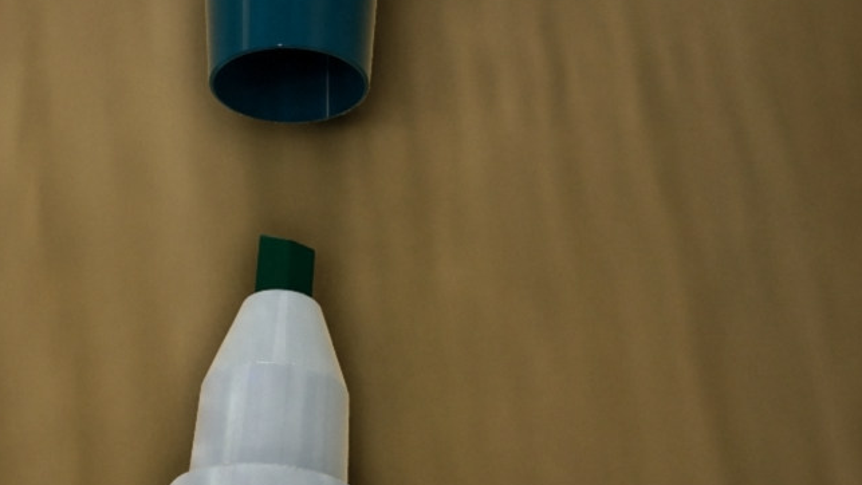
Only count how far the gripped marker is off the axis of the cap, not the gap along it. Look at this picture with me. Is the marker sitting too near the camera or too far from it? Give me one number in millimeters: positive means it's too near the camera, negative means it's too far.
-5.0 mm

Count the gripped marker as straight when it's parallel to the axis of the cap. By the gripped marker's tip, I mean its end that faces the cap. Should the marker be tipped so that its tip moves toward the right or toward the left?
Its tip should move toward the left.

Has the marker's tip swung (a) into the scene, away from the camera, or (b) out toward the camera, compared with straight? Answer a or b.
a
